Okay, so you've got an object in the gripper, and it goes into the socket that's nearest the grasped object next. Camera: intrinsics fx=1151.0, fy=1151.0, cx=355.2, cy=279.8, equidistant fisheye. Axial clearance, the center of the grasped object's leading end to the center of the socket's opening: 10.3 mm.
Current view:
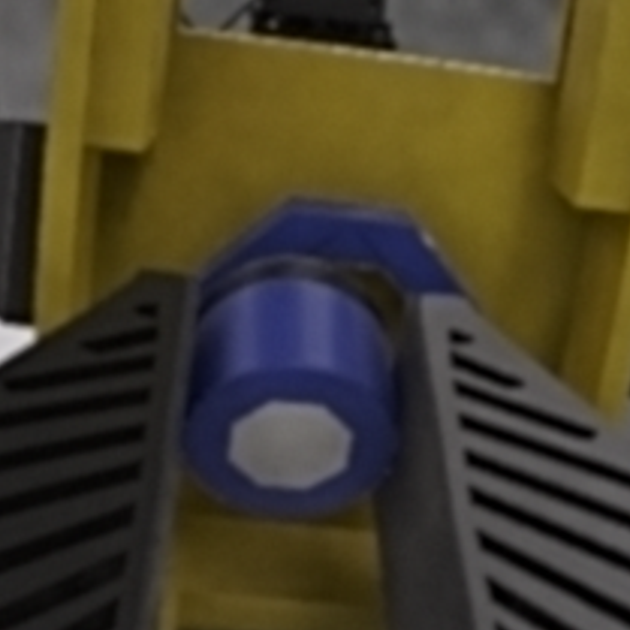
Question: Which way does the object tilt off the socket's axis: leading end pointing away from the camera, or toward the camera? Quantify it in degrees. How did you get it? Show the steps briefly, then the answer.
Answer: If it were straight, the object would be seen about 19° from end-on
It's seen about 39° from end-on
Its rear end leans 39 - 19 = 20° away from the camera, so its leading end points toward the camera
So: Toward, 20 degrees
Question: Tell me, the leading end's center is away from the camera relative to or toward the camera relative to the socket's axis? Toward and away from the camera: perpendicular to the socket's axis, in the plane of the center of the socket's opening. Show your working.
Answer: Leading end at [288, 325], socket at [331, 356]
Gap along the axis ≈ 10.3 mm
Pushed straight in, it lands at [286, 298]
Its miss has a component of 62.3 px toward the camera
Scale that way ≈ 7.63 px/mm
Offset = 62.3 / 7.63 = 8.2 mm
So: Toward
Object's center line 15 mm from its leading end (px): [289, 416]
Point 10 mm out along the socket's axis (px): [335, 386]
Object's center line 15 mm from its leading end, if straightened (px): [290, 372]
